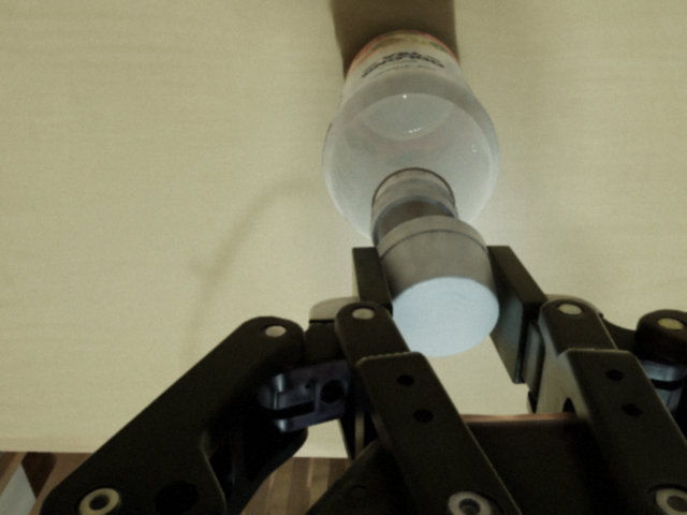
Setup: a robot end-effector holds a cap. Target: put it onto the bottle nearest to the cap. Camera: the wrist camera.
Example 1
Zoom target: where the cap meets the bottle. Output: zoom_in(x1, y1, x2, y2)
zoom_in(350, 160, 530, 340)
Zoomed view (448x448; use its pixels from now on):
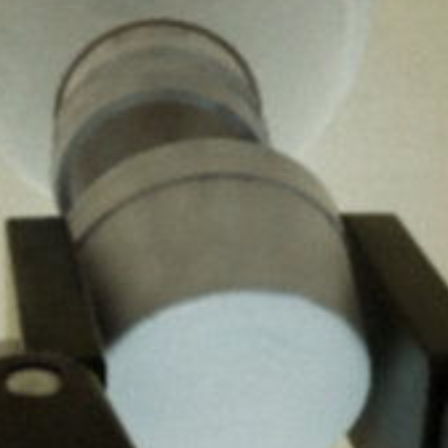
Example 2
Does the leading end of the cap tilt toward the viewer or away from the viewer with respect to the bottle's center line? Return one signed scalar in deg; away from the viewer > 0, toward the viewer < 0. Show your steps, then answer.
If it were straight, the cap would be seen about 28° from end-on
It's seen about 41° from end-on
Its tail end leans 41 - 28 = 13° away from the viewer, so its leading end points toward the viewer
Final answer: -13
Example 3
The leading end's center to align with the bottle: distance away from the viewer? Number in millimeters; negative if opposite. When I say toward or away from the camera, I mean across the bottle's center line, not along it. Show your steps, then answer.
Leading end at (196, 253), bottle at (162, 187)
Gap along the axis ≈ 7.7 mm
Pushed straight on, it lands at (193, 223)
Its miss has a component of 38.6 px away from the viewer
Scale that way ≈ 7.54 px/mm
Offset = 38.6 / 7.54 = 5.1 mm
Final answer: -5.1
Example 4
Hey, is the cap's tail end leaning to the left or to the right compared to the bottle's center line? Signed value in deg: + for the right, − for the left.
4
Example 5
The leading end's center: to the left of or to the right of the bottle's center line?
right
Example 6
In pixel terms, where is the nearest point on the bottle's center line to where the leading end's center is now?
(165, 216)
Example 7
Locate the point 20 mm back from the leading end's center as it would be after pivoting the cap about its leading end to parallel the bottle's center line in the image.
(207, 345)
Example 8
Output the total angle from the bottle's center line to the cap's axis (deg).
13°
